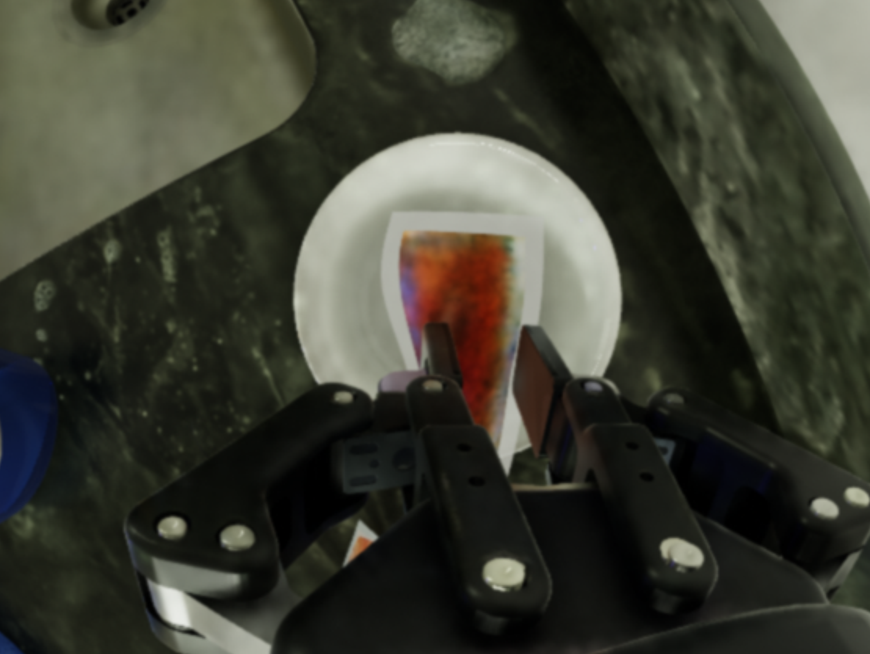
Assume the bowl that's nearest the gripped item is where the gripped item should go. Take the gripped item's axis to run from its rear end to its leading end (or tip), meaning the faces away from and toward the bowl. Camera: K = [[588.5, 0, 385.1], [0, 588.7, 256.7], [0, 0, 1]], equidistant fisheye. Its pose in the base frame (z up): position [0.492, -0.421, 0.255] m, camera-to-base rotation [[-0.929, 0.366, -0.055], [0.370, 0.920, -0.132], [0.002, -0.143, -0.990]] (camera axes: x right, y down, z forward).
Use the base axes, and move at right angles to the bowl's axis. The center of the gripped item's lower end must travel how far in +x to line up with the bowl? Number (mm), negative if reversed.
-16.8
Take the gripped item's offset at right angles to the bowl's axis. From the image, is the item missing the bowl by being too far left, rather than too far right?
Yes
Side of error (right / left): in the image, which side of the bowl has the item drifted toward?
Left
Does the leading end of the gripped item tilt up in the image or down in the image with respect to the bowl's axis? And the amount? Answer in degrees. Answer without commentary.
Up, 17.1 degrees
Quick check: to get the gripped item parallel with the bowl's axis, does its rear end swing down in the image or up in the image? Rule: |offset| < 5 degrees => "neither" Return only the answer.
Up
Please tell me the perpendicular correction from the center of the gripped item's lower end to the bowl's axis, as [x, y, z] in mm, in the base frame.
[-16.8, -19.4, 0.0]
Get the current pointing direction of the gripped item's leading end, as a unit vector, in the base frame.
[-0.12, -0.27, -0.96]
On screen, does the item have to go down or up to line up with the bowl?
Up
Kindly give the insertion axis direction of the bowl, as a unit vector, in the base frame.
[0.00, 0.00, -1.00]
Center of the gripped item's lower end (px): (448, 368)
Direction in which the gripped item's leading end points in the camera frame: [0.01, -0.15, 0.99]
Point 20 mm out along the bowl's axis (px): (472, 289)
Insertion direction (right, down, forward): [0.00, 0.14, 0.99]
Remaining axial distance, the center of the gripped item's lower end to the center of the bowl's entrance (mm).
Can't tell exactly from nearly end-on: about 11 to 33 mm. A side view would settle it.
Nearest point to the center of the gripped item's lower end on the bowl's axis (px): (475, 287)
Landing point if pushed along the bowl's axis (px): (439, 364)
